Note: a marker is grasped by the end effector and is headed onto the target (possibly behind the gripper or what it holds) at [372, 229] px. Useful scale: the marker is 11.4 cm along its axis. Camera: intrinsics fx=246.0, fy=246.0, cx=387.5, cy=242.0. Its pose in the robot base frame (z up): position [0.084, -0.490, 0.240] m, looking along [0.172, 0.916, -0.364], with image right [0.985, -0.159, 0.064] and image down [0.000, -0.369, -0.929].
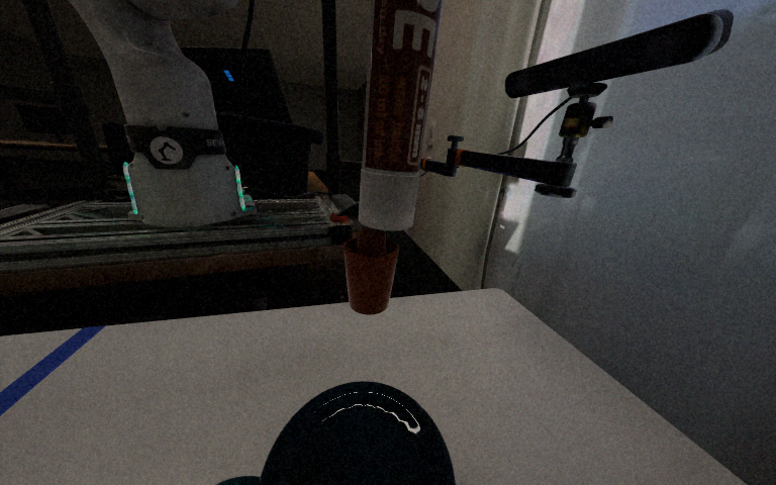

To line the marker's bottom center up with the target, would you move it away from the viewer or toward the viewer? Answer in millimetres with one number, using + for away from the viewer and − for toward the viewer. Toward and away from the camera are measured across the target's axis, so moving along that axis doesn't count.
-0.7
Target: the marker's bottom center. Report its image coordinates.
[385, 222]
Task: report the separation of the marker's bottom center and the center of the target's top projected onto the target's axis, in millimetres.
2.7 mm
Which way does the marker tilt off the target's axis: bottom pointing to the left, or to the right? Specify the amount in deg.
Left, 2 degrees
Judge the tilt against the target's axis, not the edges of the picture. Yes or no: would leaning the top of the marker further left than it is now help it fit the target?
yes
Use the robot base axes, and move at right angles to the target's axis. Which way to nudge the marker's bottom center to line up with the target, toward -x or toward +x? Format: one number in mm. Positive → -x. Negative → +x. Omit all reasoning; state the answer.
4.3
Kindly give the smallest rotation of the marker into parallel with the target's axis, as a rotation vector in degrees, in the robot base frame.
[-1, -2, 0]
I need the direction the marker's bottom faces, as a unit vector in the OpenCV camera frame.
[-0.10, 0.92, 0.37]
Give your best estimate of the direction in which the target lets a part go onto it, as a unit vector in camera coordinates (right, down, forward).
[-0.06, 0.93, 0.36]
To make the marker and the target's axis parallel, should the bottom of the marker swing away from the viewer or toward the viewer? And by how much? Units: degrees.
Toward, 1 degree
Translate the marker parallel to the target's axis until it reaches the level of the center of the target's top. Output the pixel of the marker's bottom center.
[385, 229]
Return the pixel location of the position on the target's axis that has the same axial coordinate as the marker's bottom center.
[372, 221]
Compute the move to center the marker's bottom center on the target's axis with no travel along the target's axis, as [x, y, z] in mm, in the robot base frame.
[-4.3, -0.1, 0.0]
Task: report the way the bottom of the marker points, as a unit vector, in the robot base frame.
[-0.03, 0.02, -1.00]
